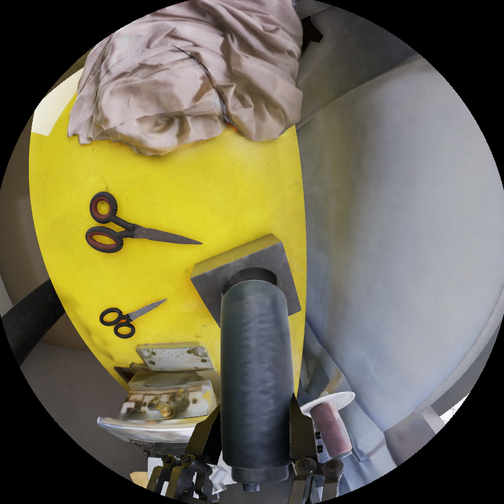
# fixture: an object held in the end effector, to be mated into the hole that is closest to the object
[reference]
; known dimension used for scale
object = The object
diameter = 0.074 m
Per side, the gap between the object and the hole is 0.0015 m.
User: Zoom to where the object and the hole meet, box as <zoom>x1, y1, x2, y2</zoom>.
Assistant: <zoom>110, 210, 380, 480</zoom>
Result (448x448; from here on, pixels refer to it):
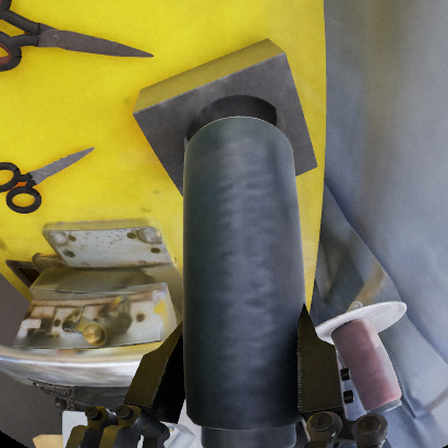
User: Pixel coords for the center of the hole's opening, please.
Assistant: (236, 143)
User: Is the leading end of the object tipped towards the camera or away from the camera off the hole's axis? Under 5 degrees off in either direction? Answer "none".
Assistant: towards
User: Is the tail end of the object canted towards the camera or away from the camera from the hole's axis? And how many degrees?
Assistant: 7 degrees away
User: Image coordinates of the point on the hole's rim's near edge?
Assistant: (223, 97)
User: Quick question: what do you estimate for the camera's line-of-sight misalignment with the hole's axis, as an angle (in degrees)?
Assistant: 34
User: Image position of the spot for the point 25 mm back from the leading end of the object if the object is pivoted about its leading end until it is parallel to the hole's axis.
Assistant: (245, 178)
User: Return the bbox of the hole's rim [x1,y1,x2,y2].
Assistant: [184, 95, 286, 182]
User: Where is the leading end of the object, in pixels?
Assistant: (238, 155)
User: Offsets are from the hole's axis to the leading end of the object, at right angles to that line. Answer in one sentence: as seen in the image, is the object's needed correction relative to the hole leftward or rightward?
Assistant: Its needed correction is rightward.
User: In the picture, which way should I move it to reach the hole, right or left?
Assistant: right
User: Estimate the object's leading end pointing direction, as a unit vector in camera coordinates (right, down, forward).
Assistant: [-0.01, -0.47, 0.88]
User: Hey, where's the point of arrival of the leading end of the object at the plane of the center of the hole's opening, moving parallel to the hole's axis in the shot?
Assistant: (235, 143)
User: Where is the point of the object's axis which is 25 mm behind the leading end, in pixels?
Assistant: (239, 183)
